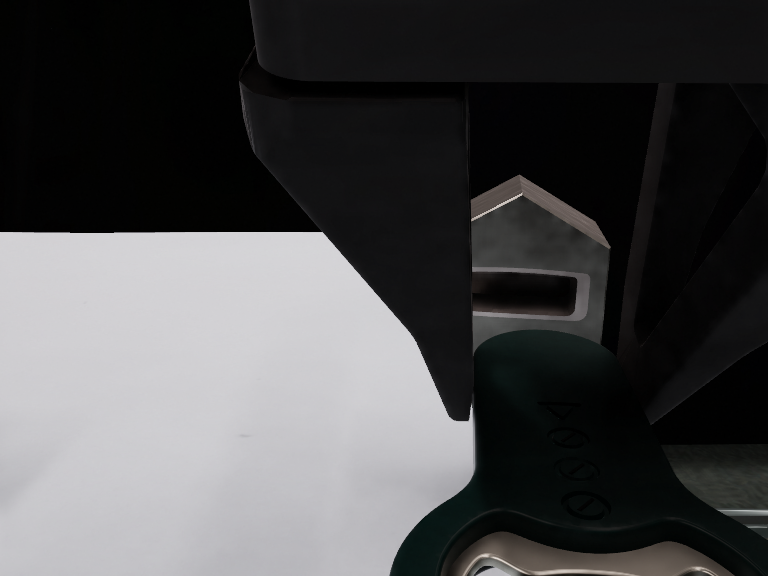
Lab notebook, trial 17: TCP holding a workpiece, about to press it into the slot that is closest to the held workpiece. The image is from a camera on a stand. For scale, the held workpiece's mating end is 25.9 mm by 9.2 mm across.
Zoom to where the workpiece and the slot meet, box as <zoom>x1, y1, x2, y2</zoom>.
<zoom>308, 116, 768, 576</zoom>
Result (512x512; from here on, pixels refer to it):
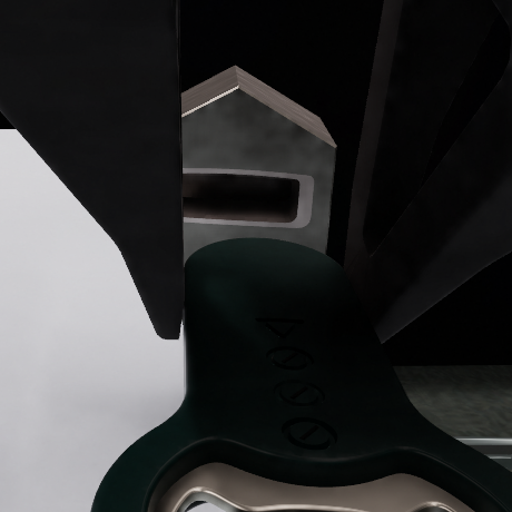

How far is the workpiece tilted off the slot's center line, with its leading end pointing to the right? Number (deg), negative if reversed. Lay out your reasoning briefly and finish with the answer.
Leading end at [256, 259]
50 mm back along its center line: [292, 426]
If it were straight, that would be at [277, 412]
The difference has a component of 14.4 px to the right
At about 8.55 px/mm, that's 14.4 / 8.55 = 1.7 mm
Its back end leans asin(1.7 / 50) = 2° that way, so its leading end points to the left
Final answer: -2

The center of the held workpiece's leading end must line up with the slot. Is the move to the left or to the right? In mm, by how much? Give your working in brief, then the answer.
Leading end at [256, 259], slot at [231, 197]
Gap along the axis ≈ 23.6 mm
Pushed straight in, it lands at [250, 216]
Its miss has a component of 16.8 px to the right
Scale that way ≈ 4.98 px/mm
Offset = 16.8 / 4.98 = 3.4 mm
Final answer: left, 3.4 mm

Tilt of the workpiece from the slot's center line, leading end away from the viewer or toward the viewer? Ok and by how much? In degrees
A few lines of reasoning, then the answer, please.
Leading end at [256, 259]
50 mm back along its center line: [292, 426]
If it were straight, that would be at [277, 412]
The difference has a component of 14.9 px away from the viewer
At about 7.36 px/mm, that's 14.9 / 7.36 = 2.0 mm
Its back end leans asin(2.0 / 50) = 2° that way, so its leading end points toward the viewer
Final answer: toward, 2°

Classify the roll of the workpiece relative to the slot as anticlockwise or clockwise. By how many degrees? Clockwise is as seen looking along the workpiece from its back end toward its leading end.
anticlockwise, 1°

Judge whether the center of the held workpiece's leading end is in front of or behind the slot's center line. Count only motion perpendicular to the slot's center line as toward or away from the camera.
behind

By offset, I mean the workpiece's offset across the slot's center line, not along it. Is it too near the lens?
No

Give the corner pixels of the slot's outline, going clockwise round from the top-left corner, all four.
[167, 170], [300, 177], [296, 223], [165, 216]

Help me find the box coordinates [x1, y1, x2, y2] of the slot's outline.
[165, 170, 300, 223]

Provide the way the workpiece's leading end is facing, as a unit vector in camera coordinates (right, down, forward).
[0.11, -0.32, 0.94]
